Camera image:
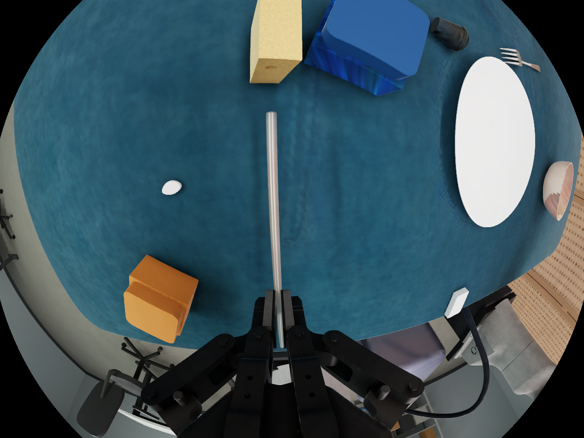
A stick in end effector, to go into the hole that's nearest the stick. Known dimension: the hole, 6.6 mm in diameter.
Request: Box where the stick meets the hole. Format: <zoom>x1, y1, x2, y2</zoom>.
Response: <zoom>210, 30, 330, 150</zoom>
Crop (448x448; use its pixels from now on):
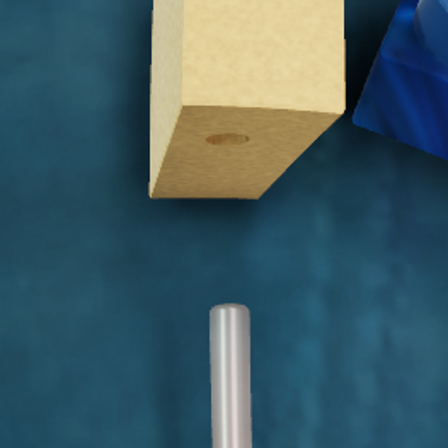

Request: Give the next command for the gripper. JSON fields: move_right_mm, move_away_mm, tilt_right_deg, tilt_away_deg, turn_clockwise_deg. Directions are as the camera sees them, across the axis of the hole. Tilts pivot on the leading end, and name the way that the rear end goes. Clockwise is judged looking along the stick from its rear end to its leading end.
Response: {"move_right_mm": -0.2, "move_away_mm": 1.7, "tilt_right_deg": 0, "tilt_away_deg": 7, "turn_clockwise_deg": 0}

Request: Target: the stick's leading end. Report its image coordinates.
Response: (229, 306)

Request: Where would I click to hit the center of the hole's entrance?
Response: (227, 139)

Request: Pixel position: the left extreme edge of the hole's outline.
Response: (205, 140)

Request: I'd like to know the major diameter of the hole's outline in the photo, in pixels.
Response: 45

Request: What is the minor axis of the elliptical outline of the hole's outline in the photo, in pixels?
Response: 12

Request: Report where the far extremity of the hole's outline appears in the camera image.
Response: (227, 145)

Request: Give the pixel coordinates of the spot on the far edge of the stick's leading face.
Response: (229, 310)

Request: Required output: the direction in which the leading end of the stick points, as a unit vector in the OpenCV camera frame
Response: [-0.02, -0.95, -0.30]

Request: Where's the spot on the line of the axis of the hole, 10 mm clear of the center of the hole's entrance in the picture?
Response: (227, 199)

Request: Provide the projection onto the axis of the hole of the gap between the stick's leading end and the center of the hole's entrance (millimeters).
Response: 27

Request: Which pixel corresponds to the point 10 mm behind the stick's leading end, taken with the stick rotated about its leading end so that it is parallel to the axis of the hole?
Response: (230, 371)

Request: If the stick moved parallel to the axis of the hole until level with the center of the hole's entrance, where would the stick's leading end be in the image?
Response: (229, 136)

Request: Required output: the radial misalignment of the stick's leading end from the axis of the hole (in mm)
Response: 2
